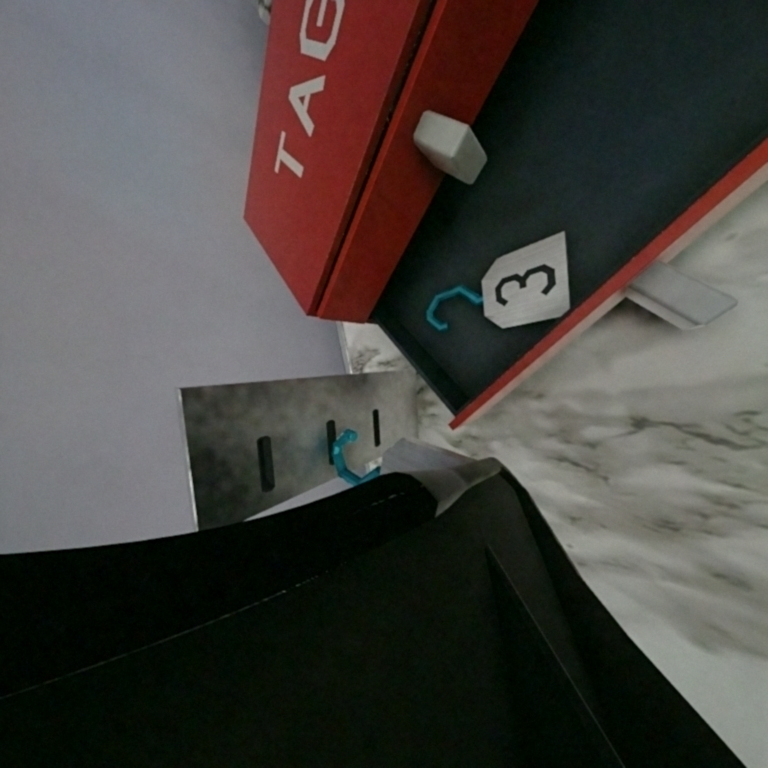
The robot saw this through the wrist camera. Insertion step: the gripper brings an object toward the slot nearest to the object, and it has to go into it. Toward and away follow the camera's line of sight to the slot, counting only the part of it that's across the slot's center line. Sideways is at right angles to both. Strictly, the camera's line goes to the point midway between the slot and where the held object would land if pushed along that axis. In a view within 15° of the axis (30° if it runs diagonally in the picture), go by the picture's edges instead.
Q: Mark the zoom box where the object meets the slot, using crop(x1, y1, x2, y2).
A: crop(320, 390, 420, 490)
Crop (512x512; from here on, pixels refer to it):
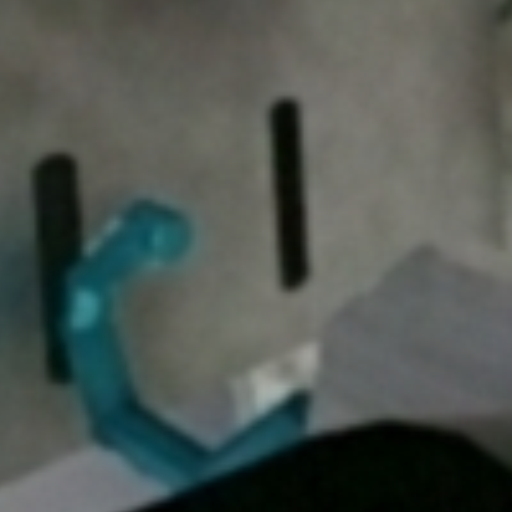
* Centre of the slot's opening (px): [62, 269]
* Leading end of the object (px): [77, 295]
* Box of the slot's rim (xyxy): [30, 148, 93, 392]
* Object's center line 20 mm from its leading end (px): [204, 366]
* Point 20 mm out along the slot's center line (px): [190, 311]
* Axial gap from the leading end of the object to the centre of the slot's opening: 4.5 mm
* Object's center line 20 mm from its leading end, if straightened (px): [212, 342]
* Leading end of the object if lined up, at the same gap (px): [88, 277]
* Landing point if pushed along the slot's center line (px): [51, 285]

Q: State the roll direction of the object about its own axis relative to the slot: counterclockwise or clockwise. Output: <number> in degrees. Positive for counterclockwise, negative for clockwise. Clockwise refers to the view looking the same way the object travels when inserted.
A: -11

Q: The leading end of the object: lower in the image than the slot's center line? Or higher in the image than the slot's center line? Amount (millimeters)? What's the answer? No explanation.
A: 1.9 mm lower

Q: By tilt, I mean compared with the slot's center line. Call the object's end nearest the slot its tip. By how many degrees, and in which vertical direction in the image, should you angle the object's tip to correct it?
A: 6° down

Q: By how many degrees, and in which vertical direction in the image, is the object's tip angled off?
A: 6° up
